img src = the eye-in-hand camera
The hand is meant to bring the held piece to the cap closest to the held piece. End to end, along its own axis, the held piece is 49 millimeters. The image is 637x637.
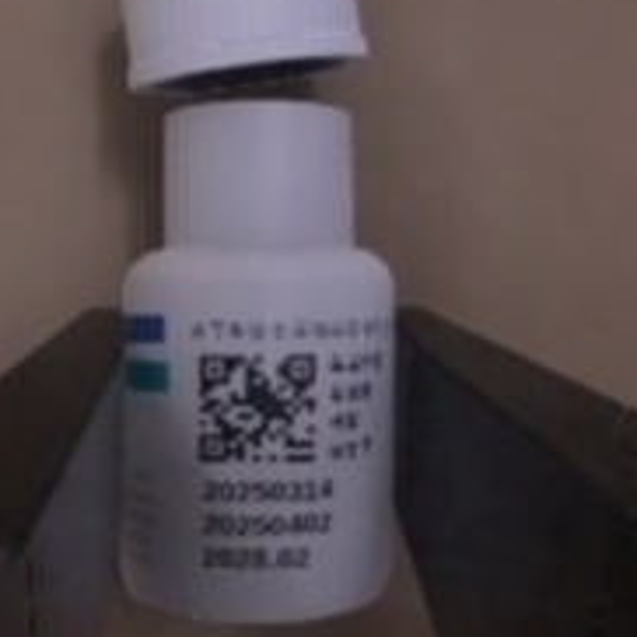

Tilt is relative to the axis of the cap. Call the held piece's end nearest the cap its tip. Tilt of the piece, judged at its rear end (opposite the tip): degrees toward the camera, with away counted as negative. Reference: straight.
8°

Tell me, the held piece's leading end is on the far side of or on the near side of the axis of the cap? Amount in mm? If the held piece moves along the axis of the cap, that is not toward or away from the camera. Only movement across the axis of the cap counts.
Unclear from this view: probably between 14 mm to the near side and 3 mm to the far side. I'd look again from closer, or from another side.
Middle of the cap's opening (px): [249, 75]
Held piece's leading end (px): [257, 119]
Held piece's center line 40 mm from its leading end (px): [256, 513]
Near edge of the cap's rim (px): [247, 65]
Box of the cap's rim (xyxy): [147, 57, 350, 91]
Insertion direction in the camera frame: [-0.13, -0.99, 0.07]
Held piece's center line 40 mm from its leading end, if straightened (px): [304, 497]
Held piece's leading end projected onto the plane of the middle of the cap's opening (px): [251, 75]
